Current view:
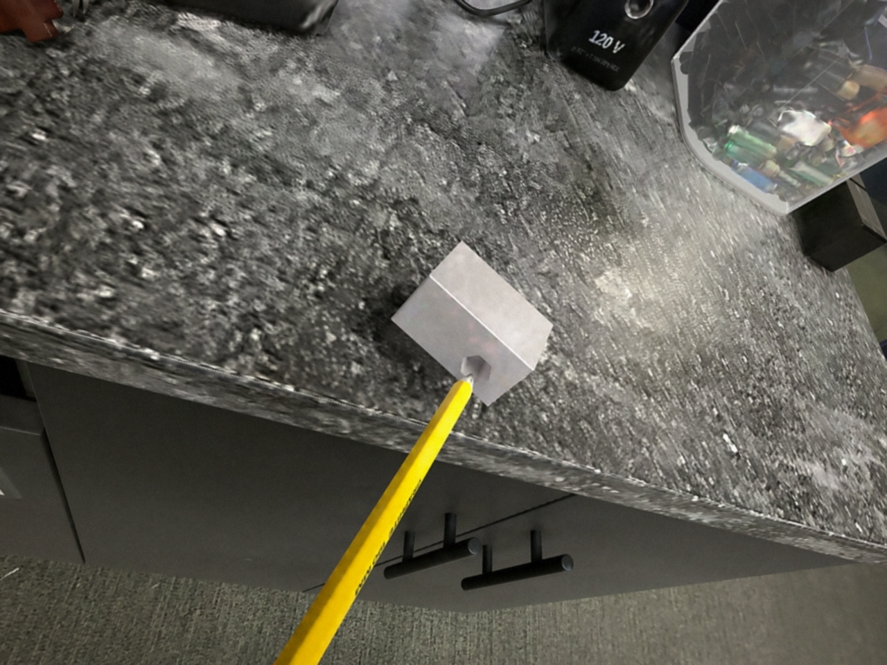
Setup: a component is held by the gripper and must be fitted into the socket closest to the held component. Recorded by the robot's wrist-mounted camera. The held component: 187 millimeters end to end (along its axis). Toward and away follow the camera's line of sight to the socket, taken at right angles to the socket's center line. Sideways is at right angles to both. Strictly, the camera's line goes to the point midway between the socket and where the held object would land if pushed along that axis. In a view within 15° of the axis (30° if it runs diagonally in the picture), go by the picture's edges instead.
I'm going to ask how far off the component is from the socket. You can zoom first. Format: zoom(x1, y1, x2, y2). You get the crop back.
zoom(410, 330, 510, 430)
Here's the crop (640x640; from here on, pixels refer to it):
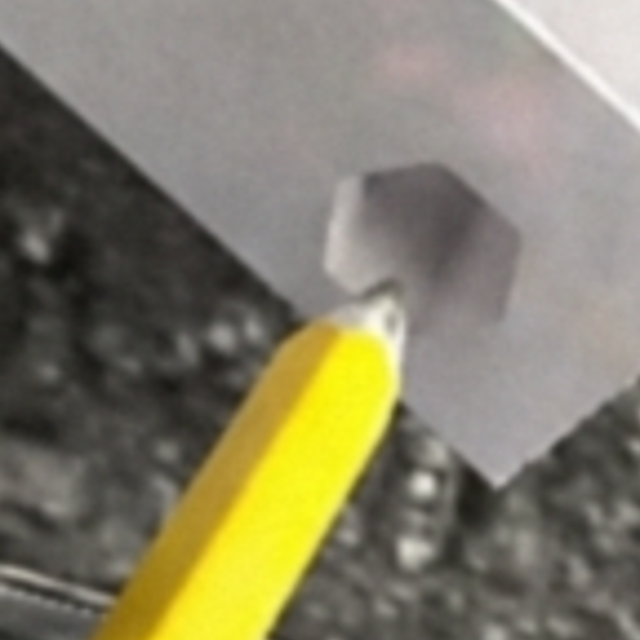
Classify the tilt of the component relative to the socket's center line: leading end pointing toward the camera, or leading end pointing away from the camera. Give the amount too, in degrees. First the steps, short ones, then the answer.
Leading end at (393, 289)
30 mm back along its center line: (226, 561)
If it were straight, that would be at (212, 596)
The difference has a component of 36.1 px toward the camera
At about 13.41 px/mm, that's 36.1 / 13.41 = 2.7 mm
Its rear end leans asin(2.7 / 30) = 5° that way, so its leading end points away from the camera
Answer: Away, 5°
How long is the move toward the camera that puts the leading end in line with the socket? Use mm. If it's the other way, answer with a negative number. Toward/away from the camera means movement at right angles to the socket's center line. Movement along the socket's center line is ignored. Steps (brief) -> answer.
Leading end at (393, 289), socket at (421, 251)
Gap along the axis ≈ 7.0 mm
Pushed straight in, it lands at (429, 227)
Its miss has a component of 25.0 px toward the camera
Scale that way ≈ 12.61 px/mm
Offset = 25.0 / 12.61 = 2.0 mm
Answer: -2.0
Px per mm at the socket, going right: 16.2
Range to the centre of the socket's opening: 21.7 cm
